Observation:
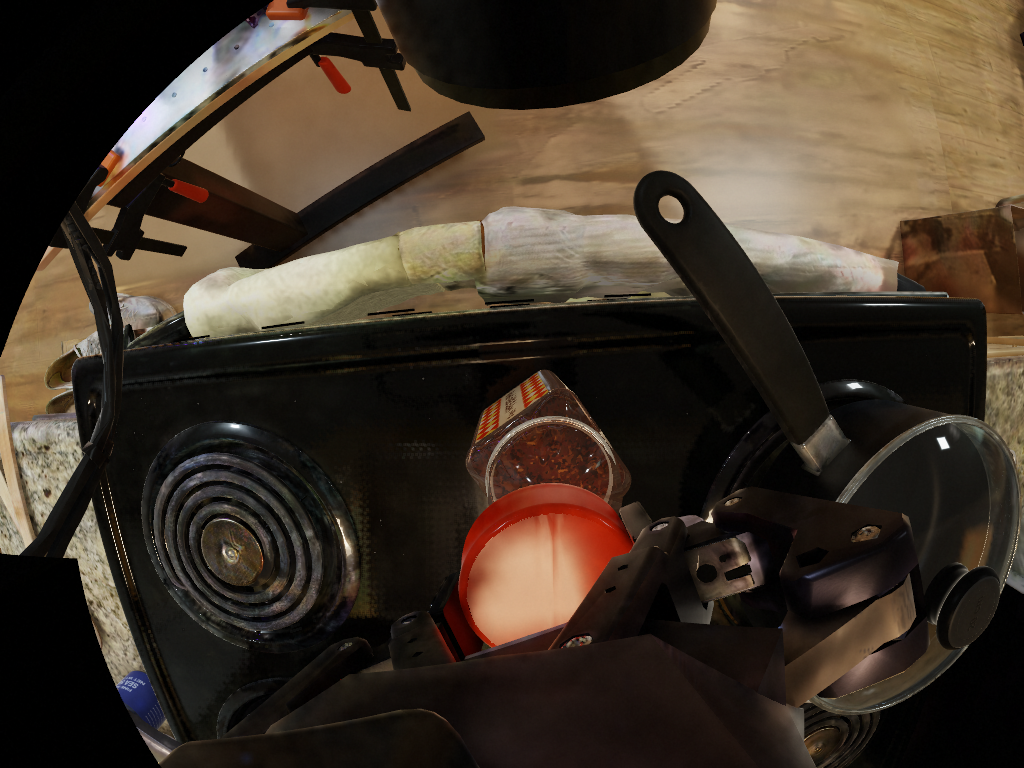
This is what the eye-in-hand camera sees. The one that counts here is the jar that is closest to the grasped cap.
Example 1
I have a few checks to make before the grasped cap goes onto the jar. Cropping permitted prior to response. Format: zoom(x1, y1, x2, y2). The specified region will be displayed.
zoom(430, 350, 730, 650)
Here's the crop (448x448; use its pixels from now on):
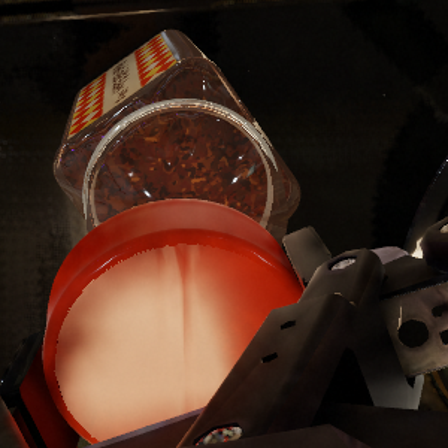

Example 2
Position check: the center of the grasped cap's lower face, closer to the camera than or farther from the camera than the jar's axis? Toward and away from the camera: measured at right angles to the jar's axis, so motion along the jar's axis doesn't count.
farther

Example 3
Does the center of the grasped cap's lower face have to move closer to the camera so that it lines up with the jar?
yes

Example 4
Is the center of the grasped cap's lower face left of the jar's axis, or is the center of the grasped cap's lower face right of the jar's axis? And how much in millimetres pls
7.7 mm left

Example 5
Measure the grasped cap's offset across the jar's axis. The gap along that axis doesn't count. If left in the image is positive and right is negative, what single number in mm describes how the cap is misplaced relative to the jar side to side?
+7.7 mm
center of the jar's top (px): (188, 220)
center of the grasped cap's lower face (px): (174, 316)
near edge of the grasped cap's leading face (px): (149, 199)
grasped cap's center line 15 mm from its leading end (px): (180, 347)
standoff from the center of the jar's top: 24.7 mm
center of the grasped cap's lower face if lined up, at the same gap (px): (198, 255)
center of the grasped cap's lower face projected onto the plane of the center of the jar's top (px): (168, 275)
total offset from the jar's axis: 15.4 mm
